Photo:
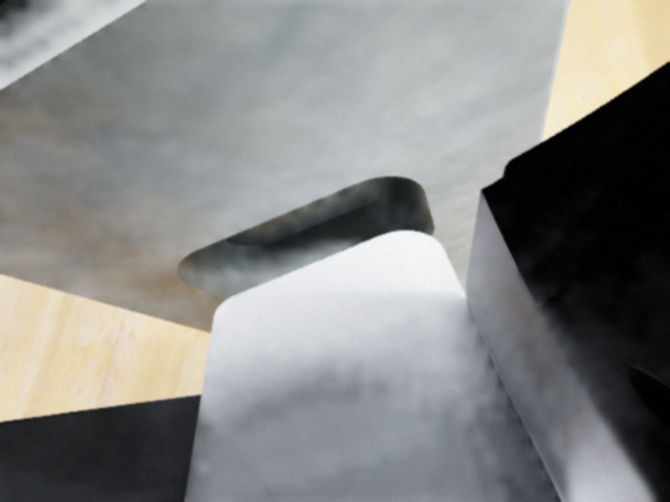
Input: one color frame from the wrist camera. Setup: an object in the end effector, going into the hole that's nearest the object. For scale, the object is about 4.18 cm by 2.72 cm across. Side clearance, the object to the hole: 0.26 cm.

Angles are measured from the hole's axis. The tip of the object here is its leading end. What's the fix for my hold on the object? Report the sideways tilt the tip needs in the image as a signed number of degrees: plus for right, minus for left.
-5°
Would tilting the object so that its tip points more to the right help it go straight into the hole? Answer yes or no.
no
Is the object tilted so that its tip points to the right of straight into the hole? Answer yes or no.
yes
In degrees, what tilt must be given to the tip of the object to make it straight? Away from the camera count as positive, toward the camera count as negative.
-20°
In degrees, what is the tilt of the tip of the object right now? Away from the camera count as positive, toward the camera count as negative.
+20°
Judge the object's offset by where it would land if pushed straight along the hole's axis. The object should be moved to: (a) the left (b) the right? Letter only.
a
